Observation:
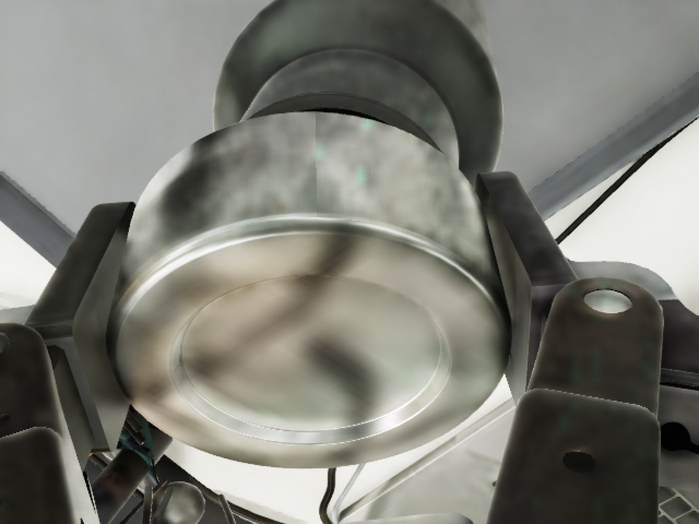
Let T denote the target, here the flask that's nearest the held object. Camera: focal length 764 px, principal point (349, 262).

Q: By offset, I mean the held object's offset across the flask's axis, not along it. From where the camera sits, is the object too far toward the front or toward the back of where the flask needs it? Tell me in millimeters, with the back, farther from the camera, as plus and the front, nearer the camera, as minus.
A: -5 mm

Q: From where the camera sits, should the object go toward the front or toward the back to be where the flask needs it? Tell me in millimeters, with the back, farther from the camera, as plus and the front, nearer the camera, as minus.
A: +5 mm

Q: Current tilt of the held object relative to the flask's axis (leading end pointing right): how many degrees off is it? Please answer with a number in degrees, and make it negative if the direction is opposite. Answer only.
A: -12

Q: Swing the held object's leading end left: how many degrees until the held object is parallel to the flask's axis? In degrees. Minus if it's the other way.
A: -12

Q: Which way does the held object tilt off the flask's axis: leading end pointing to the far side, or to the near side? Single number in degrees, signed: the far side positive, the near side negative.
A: -13

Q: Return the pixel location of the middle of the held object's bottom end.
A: (311, 257)

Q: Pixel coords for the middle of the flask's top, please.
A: (332, 216)

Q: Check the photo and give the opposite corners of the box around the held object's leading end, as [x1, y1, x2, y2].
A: [129, 110, 487, 364]

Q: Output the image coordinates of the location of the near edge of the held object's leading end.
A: (359, 113)

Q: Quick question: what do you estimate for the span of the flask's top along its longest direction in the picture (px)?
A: 253 px

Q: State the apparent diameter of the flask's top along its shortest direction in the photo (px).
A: 223 px

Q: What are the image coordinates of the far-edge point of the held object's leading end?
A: (275, 362)

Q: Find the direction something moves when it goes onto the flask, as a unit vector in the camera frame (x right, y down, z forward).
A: [0.10, -0.51, 0.86]

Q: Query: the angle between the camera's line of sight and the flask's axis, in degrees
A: 28 degrees

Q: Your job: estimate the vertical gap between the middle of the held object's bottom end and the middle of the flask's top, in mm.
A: 25 mm

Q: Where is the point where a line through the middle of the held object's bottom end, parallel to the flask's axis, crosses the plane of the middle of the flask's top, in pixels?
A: (330, 190)

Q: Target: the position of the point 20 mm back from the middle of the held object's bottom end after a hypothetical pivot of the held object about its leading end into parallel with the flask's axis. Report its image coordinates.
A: (290, 329)
